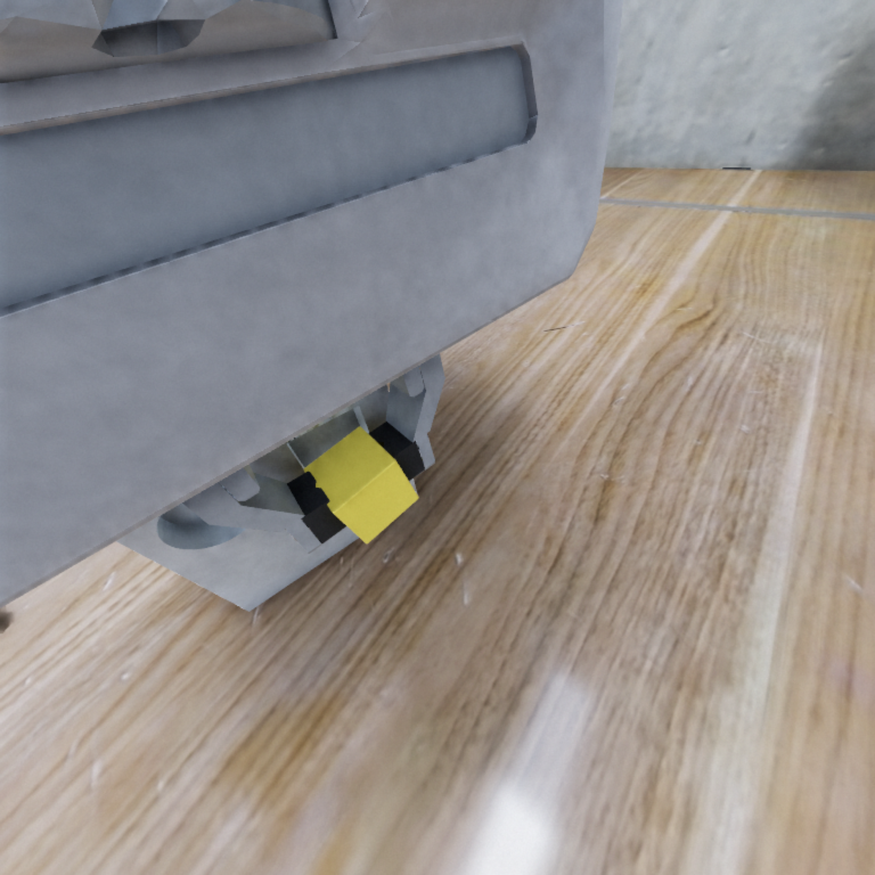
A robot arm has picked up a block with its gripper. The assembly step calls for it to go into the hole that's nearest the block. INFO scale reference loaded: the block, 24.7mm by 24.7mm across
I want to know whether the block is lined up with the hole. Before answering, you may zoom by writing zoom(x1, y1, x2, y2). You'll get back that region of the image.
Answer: zoom(210, 360, 380, 530)
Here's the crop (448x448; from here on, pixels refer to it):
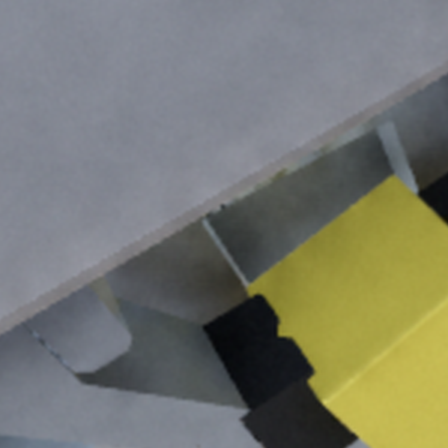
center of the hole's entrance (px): (334, 234)
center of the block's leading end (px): (362, 279)
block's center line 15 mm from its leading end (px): (412, 338)
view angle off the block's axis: 43 degrees
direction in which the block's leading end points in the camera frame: [-0.62, -0.47, 0.63]
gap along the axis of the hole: 8.9 mm
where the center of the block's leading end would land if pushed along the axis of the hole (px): (337, 243)
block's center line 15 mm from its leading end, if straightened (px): (409, 347)
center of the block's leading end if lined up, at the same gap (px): (359, 271)

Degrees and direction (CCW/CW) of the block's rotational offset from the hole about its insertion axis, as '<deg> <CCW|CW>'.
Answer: 9 CCW

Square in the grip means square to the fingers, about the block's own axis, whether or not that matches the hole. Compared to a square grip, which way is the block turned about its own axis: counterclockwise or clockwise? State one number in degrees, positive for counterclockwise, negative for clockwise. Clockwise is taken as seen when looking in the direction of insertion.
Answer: 7

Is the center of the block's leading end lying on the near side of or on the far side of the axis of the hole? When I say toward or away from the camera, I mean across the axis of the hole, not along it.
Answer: far side

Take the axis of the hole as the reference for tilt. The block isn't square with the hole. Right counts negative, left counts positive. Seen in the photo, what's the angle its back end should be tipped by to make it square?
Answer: 4°

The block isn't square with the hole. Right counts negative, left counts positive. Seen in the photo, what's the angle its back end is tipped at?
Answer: -4°

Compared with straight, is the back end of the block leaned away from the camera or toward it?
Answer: Toward the camera

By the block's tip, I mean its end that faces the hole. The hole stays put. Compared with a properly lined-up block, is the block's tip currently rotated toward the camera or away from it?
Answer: The tip is rotated 4° away from the camera.
